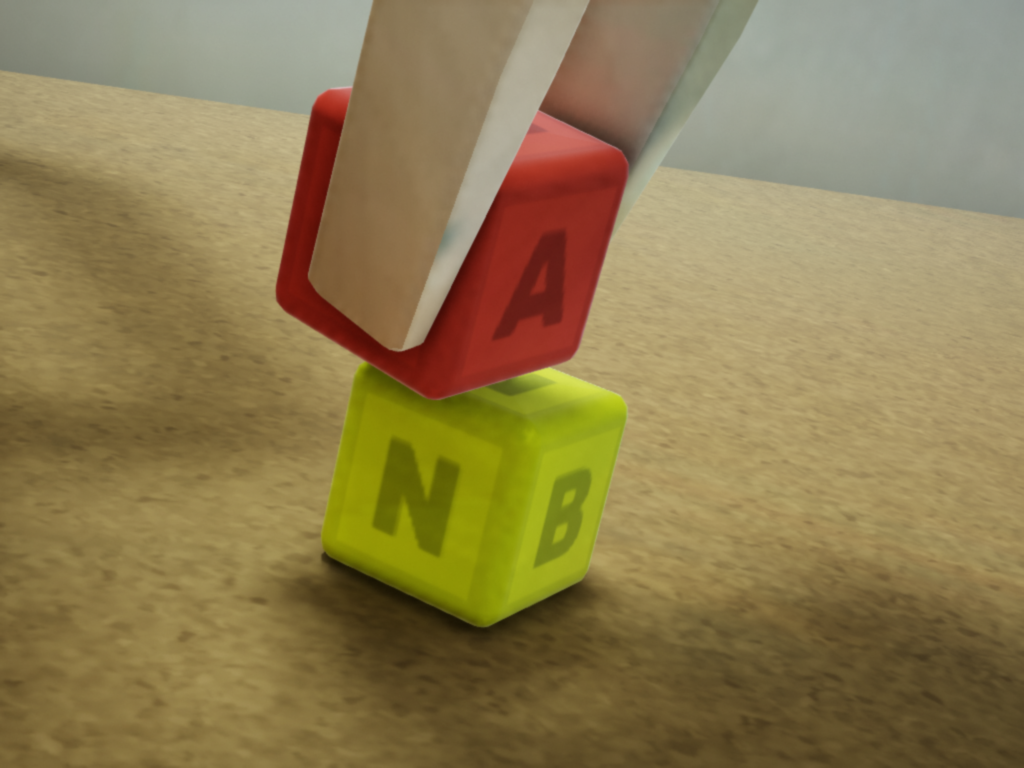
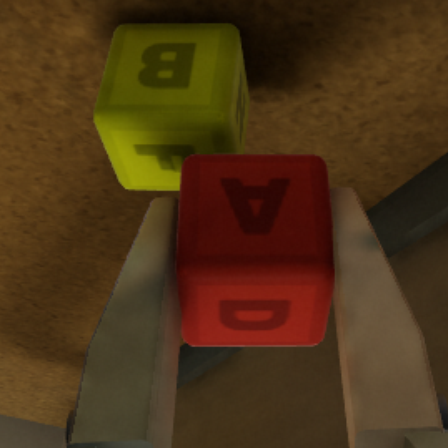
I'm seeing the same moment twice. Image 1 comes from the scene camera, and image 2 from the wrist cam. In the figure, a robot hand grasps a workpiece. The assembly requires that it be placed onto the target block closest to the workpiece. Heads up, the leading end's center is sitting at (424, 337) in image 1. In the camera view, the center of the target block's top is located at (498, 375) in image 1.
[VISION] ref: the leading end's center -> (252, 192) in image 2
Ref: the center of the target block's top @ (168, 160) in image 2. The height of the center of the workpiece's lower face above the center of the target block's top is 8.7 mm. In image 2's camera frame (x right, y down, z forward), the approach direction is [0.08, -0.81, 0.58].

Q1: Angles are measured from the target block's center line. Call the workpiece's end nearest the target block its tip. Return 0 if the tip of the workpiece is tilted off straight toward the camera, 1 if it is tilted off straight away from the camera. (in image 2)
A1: 1
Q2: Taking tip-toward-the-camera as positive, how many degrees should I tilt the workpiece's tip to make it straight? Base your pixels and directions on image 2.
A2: 6.4 degrees
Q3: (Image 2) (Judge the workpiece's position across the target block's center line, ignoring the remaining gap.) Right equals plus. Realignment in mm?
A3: -22 mm
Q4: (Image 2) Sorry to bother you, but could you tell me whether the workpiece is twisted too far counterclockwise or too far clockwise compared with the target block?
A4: Clockwise
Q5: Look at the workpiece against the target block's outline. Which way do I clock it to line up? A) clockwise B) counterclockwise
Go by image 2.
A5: B
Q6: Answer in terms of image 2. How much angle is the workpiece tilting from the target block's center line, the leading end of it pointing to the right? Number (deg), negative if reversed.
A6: -4.9
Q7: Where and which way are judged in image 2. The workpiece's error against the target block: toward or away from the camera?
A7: Toward
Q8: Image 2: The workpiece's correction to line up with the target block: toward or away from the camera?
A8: Away
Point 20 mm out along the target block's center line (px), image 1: (526, 255)
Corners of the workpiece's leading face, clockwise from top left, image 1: (267, 308), (418, 276), (576, 366), (431, 410)
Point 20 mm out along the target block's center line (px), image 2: (156, 227)
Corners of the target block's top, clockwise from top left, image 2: (92, 121), (222, 122), (237, 194), (122, 192)
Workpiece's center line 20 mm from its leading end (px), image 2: (254, 260)
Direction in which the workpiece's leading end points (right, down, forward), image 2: [-0.02, -0.75, 0.66]
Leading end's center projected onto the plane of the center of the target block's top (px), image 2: (255, 164)
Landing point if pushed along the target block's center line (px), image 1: (412, 392)
